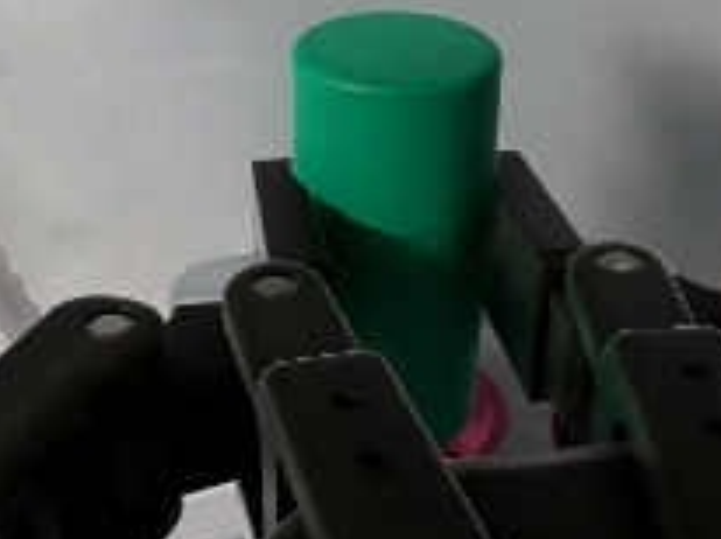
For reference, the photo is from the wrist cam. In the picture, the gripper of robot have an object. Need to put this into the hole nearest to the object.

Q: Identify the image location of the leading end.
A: [384, 403]
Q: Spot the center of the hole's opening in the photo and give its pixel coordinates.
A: [398, 415]
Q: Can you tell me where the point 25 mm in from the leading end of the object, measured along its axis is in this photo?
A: [390, 273]
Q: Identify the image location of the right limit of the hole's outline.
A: [491, 410]
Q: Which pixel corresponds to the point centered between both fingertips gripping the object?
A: [384, 220]
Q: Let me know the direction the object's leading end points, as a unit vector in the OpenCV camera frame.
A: [0.02, 0.88, 0.48]
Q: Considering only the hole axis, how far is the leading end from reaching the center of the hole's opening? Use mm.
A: 3 mm
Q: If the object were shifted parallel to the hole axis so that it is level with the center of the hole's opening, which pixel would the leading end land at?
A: [384, 416]
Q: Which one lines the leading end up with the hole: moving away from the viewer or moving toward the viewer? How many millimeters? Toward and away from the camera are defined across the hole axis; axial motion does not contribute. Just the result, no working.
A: 0 mm
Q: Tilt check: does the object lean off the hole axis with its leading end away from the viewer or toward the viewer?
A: toward
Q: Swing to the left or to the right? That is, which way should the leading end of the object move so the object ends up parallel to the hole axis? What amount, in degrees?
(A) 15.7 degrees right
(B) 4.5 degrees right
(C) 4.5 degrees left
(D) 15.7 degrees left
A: B
